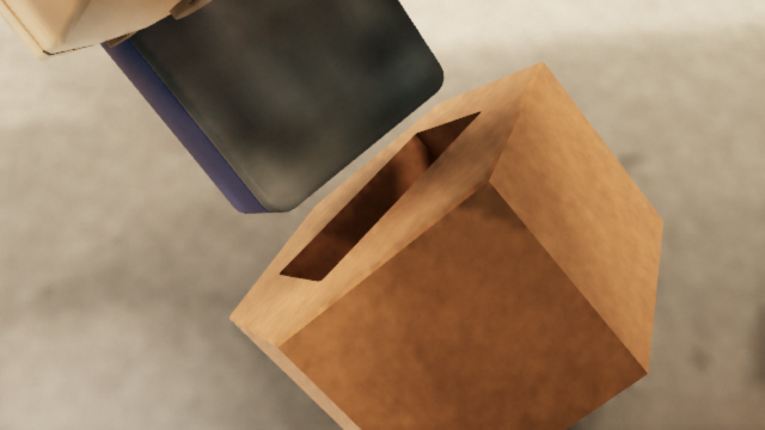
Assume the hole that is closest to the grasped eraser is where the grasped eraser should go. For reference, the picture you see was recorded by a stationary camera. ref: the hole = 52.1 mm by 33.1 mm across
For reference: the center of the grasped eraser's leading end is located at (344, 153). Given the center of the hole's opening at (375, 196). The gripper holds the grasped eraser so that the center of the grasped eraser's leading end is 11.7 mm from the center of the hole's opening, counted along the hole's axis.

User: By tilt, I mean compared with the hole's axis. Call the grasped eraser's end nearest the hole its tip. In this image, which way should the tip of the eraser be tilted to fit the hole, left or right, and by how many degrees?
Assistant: Right, 6 degrees
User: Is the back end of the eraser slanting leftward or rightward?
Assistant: It slants rightward.
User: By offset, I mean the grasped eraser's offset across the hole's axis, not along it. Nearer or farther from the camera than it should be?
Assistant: farther
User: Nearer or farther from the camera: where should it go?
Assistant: nearer
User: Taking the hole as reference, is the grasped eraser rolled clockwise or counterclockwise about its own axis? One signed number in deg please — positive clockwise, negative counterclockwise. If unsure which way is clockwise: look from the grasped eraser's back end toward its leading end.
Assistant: -1
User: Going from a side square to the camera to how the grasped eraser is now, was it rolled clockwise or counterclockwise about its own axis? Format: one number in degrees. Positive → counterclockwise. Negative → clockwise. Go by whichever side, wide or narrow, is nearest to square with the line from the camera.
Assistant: 21
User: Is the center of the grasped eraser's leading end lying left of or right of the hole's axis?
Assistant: right
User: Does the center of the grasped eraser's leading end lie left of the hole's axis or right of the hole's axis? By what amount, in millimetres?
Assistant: 1 mm right
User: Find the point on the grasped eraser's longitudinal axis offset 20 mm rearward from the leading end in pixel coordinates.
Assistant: (292, 80)
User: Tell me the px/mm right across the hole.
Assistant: 4.4
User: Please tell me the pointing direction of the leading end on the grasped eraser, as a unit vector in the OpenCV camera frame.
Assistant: [0.56, 0.79, 0.26]
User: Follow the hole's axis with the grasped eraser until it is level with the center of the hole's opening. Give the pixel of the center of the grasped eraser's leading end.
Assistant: (377, 190)
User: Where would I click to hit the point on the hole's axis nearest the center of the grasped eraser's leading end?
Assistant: (341, 158)
